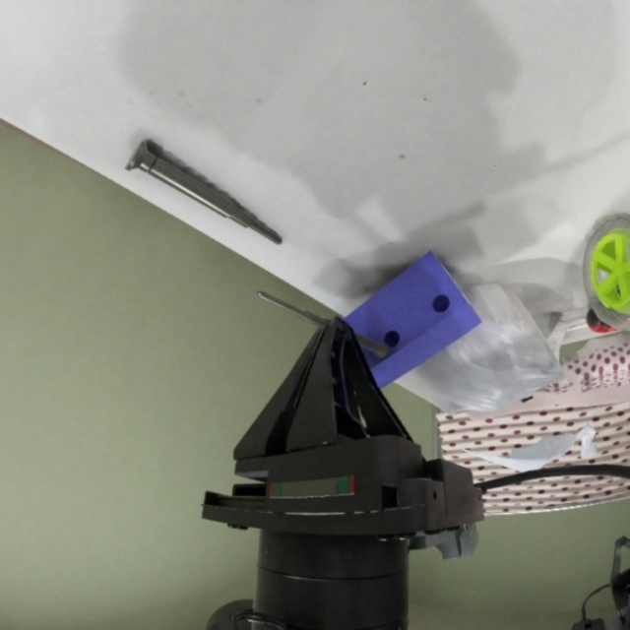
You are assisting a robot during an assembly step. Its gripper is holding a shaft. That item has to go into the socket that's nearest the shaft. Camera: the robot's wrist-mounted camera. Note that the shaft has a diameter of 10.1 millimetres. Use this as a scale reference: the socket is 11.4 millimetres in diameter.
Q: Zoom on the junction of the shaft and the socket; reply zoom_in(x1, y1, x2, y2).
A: zoom_in(350, 290, 450, 390)
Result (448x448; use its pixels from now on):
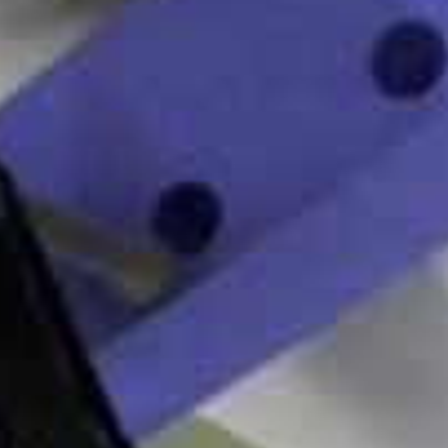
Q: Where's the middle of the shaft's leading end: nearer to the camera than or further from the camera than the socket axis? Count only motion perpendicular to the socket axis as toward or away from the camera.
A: further
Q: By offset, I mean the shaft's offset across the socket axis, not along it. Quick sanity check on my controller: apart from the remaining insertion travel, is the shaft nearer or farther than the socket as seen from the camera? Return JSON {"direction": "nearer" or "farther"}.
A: {"direction": "farther"}
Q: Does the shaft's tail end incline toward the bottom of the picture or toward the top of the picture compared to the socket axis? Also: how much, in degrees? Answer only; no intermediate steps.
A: up, 1°
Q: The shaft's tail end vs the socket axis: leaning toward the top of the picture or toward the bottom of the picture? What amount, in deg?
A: up, 1°
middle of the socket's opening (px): [185, 219]
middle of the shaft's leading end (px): [144, 270]
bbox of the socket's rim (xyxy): [150, 180, 221, 258]
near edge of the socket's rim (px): [217, 233]
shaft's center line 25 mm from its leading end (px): [44, 224]
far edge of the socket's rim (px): [154, 205]
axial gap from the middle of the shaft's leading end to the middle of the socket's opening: 1 mm
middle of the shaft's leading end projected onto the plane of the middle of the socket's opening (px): [148, 272]
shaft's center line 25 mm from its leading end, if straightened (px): [46, 229]
